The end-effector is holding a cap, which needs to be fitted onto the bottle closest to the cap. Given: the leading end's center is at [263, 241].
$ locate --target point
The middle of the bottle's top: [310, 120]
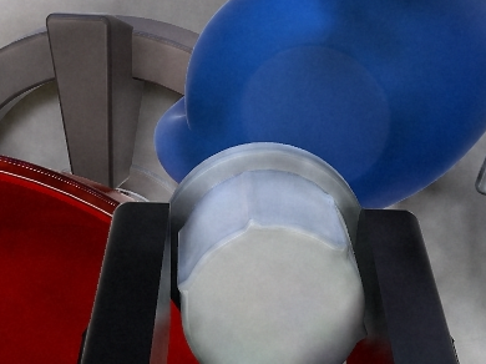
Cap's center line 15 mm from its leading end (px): [269, 282]
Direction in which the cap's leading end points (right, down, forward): [-0.10, -0.22, 0.97]
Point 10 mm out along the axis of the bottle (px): [294, 142]
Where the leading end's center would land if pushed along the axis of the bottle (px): [307, 171]
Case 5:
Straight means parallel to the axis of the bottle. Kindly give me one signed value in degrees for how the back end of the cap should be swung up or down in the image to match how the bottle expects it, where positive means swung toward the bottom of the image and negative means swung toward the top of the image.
+8°
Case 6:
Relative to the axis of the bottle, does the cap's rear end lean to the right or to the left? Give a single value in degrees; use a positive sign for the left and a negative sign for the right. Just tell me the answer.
-19
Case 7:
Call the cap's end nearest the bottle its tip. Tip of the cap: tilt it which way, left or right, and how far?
19° to the right
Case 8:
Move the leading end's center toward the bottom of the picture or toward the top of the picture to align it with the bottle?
Up
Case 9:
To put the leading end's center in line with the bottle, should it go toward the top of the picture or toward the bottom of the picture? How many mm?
8.2 mm up
